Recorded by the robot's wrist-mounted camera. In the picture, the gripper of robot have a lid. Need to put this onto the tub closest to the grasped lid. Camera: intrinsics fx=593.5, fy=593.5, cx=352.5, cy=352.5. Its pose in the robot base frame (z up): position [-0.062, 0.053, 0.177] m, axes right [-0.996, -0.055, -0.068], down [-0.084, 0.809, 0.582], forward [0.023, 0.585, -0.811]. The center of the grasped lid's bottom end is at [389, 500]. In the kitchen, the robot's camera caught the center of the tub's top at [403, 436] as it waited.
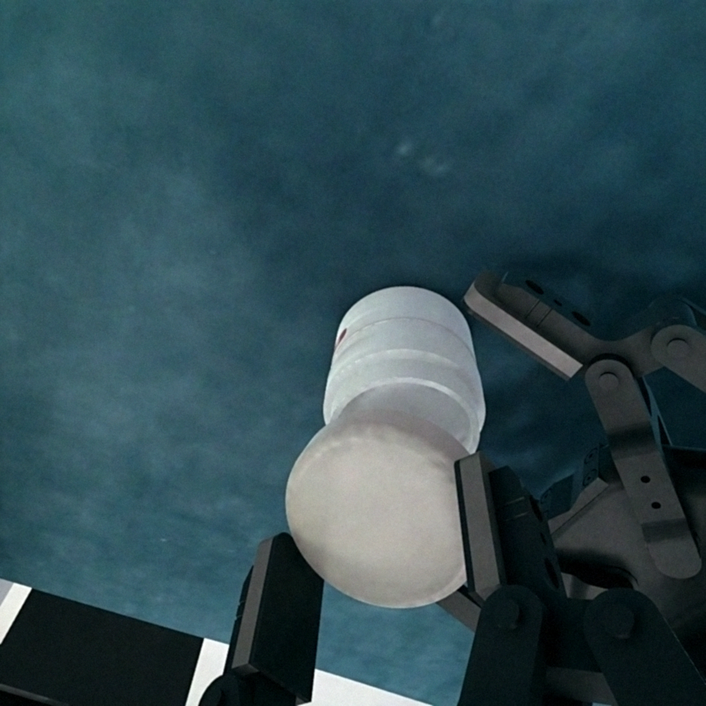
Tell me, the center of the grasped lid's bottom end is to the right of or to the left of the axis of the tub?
Left

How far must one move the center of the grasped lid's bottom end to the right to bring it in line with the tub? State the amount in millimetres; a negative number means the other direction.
3.8

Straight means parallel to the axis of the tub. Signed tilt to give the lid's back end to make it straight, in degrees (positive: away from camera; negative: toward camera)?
+19°

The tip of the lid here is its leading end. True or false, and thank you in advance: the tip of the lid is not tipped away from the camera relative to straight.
False

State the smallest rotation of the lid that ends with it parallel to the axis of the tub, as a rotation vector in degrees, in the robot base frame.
[-18, -14, 0]

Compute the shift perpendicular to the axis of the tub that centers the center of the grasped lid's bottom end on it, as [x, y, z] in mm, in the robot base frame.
[-3.0, -9.5, 0.0]

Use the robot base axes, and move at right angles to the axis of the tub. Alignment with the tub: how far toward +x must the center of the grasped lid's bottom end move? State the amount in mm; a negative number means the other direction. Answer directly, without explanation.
-3.0

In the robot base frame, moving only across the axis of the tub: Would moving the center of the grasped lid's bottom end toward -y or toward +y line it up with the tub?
-y

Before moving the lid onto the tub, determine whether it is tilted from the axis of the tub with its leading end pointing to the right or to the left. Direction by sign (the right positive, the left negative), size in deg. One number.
12

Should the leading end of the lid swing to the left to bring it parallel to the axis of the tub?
Yes

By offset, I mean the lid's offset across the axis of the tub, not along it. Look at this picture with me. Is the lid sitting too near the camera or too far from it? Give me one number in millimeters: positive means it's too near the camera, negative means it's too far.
-9.2 mm

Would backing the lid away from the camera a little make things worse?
Yes

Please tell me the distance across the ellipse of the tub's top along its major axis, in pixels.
149

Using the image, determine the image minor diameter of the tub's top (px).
108

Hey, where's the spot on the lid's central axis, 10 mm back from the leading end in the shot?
[380, 519]

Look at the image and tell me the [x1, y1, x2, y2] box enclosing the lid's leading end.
[297, 408, 489, 585]

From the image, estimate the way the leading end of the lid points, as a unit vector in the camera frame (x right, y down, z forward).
[0.28, -0.27, 0.92]

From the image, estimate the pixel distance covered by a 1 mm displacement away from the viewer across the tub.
2.5

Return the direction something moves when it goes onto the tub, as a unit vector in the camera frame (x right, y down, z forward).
[0.07, -0.58, 0.81]

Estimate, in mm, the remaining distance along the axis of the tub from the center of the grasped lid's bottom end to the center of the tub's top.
16.1 mm

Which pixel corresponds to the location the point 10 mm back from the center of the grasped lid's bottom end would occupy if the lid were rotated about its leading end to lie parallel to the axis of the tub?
[388, 529]

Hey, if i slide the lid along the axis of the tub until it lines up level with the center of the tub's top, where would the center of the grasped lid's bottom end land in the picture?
[390, 458]
